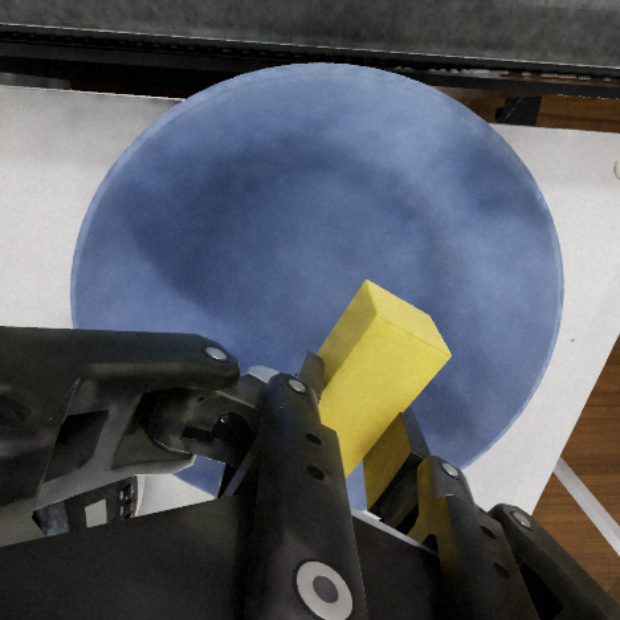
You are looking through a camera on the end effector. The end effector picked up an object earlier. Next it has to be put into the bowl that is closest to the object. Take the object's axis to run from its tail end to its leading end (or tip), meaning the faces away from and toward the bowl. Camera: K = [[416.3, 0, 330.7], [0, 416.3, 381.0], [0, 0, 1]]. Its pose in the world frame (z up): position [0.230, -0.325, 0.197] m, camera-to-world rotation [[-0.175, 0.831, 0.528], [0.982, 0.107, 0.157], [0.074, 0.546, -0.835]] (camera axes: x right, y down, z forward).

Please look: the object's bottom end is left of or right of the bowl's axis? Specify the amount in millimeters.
right, 2 mm

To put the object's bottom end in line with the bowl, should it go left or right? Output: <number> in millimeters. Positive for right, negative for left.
-2

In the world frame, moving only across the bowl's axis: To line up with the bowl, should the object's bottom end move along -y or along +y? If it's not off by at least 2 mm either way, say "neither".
-y

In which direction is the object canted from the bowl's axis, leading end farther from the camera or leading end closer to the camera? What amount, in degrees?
closer, 1°

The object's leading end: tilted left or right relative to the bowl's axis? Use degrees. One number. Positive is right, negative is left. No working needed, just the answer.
1

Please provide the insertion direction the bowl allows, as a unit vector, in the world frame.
[0.00, 0.00, -1.00]

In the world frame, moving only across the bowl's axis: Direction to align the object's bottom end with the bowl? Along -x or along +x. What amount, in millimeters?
-x, 10 mm

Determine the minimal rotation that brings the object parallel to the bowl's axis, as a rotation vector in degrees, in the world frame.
[-1, -2, 0]

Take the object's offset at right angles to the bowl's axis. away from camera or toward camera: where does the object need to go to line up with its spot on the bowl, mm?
toward camera, 11 mm

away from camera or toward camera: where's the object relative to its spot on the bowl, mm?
away from camera, 11 mm

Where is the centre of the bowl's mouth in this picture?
(324, 357)

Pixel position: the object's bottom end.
(334, 386)

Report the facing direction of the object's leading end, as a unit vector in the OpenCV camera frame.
[-0.05, -0.57, 0.82]

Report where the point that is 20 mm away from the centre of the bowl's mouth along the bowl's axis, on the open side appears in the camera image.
(328, 388)

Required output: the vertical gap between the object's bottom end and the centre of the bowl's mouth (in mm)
4 mm

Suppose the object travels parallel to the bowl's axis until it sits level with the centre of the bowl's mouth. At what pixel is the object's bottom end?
(334, 381)

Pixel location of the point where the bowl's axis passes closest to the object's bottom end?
(325, 362)

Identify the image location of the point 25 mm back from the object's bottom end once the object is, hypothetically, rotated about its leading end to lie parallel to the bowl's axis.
(341, 430)
